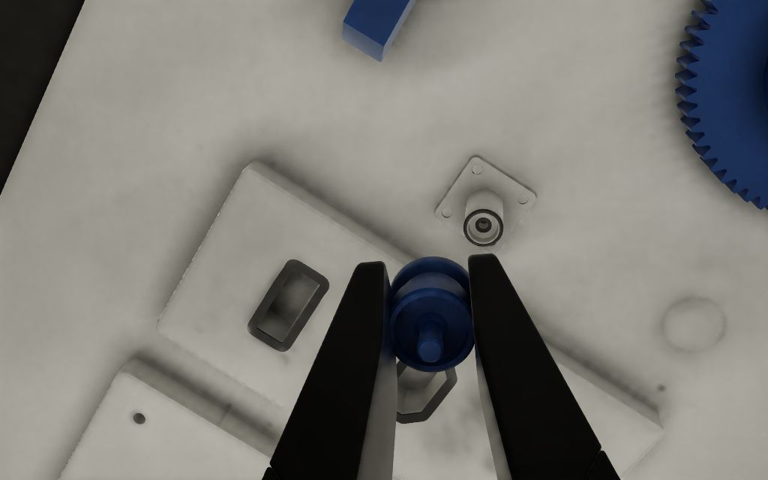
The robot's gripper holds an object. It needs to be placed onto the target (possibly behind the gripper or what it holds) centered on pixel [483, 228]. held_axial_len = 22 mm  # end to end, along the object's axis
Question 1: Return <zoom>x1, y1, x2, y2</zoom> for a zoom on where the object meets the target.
<zoom>350, 120, 610, 380</zoom>
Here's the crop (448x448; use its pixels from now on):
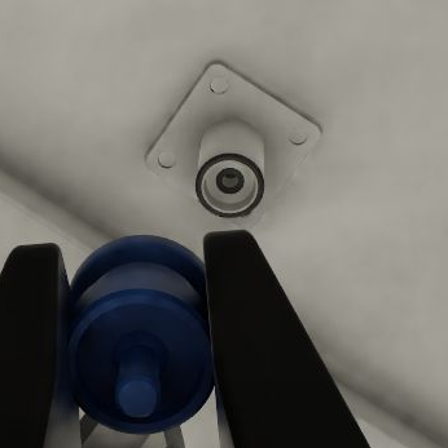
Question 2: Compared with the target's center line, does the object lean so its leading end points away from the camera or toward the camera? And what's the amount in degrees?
away, 5°
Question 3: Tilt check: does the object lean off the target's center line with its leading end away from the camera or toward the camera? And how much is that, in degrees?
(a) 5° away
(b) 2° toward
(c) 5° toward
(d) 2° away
a
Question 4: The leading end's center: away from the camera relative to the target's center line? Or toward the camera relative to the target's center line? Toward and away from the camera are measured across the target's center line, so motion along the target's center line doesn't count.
toward
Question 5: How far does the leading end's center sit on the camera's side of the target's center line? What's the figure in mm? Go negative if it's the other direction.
1
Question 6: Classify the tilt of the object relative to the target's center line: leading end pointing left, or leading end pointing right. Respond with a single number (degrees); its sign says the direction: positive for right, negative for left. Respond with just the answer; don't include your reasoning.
-3
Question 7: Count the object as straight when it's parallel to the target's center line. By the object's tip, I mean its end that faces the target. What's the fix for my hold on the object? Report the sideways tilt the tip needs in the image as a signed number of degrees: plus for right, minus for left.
3°
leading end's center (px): [143, 305]
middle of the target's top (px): [229, 187]
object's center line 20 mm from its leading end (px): [139, 387]
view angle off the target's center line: 19°
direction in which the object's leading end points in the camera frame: [0.07, -0.26, 0.96]
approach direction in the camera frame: [0.14, -0.35, 0.93]
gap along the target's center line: 40 mm
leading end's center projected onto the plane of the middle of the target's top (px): [168, 168]
